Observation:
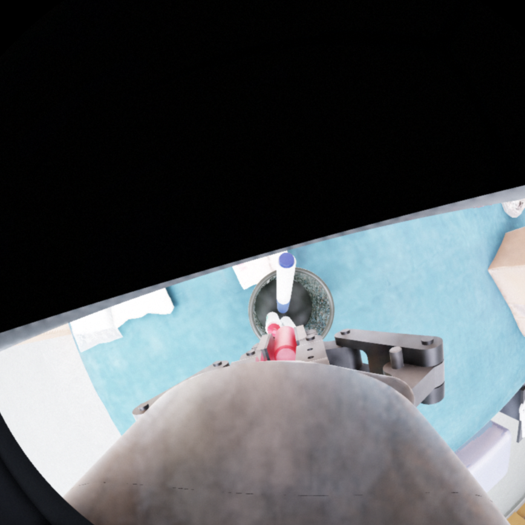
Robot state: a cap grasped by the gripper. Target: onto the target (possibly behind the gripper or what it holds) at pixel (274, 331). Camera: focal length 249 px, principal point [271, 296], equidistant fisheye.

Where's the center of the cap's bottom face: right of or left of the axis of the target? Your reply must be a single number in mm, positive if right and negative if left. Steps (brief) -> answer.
Leading end at [286, 336], target at [274, 331]
Gap along the axis ≈ 27.6 mm
Pushed straight on, it lands at [283, 331]
Its miss has a component of 8.8 px right
Scale that way ≈ 1.14 px/mm
Offset = 8.8 / 1.14 = 7.7 mm
Answer: 7.7
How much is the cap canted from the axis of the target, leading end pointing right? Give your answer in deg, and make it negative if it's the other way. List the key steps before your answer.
Leading end at [286, 336]
30 mm back along its center line: [286, 349]
If it were straight, that would be at [291, 344]
The difference has a component of 4.8 px left
At about 1.54 px/mm, that's 4.8 / 1.54 = 3.1 mm
Its tail end leans asin(3.1 / 30) = 6° that way, so its leading end points right
Answer: 6
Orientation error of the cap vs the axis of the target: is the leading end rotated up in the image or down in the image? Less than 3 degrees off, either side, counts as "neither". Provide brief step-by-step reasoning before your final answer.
Leading end at [286, 336]
30 mm back along its center line: [286, 349]
If it were straight, that would be at [291, 344]
The difference has a component of 5.2 px down in the image
At about 1.5 px/mm, that's 5.2 / 1.5 = 3.5 mm
Its tail end leans asin(3.5 / 30) = 7° that way, so its leading end points up in the image
Answer: up
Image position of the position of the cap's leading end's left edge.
[274, 336]
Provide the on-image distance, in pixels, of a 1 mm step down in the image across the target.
1.1
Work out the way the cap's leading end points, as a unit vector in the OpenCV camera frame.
[0.06, -0.12, 0.99]
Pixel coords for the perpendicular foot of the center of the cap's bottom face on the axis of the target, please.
[276, 337]
